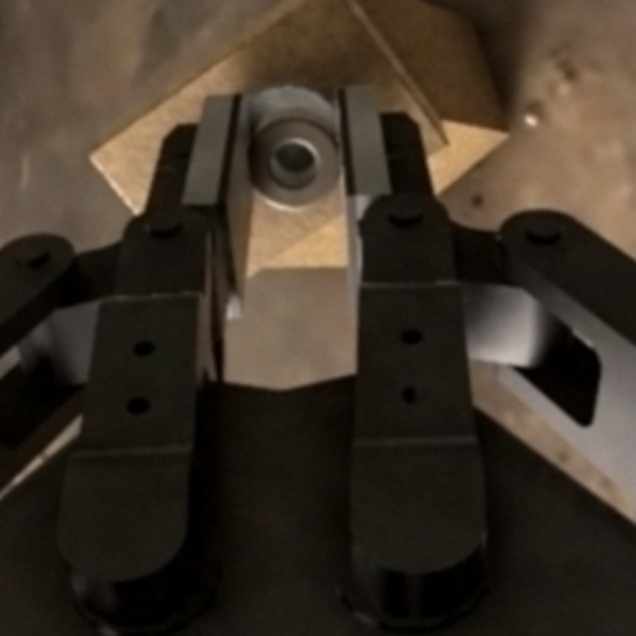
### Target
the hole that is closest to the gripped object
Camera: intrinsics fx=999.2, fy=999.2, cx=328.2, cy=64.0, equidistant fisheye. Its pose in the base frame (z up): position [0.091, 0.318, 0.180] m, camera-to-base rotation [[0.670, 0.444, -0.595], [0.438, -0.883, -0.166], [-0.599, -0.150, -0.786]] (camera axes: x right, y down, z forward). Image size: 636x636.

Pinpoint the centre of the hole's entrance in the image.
[288, 141]
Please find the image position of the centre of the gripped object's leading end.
[295, 151]
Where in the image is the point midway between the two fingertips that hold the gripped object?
[293, 156]
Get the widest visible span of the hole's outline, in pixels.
115 px
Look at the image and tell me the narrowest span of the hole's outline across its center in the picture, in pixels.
108 px
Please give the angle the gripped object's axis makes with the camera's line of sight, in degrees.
13 degrees
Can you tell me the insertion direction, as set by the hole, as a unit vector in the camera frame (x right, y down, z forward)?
[0.00, -0.26, 0.96]
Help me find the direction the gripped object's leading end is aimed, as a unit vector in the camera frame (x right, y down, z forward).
[0.00, -0.13, 0.99]
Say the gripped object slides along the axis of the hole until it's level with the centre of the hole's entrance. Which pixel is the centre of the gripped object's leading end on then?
[296, 143]
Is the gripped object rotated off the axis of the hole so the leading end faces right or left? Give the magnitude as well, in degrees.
right, 1 degree
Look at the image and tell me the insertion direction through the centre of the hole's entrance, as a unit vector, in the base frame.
[-0.69, 0.07, -0.72]
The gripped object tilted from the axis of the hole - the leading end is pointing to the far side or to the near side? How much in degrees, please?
far side, 7 degrees
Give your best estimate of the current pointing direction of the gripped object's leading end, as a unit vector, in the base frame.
[-0.65, -0.05, -0.76]
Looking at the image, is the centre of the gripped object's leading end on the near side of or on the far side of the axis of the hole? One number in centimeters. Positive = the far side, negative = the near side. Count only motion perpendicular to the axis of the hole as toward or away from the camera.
0.02
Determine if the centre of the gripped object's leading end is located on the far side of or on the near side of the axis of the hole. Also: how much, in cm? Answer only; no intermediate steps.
far side, 0.02 cm
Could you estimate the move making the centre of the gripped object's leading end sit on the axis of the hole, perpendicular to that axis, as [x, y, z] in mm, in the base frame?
[-1.2, -0.4, 1.1]
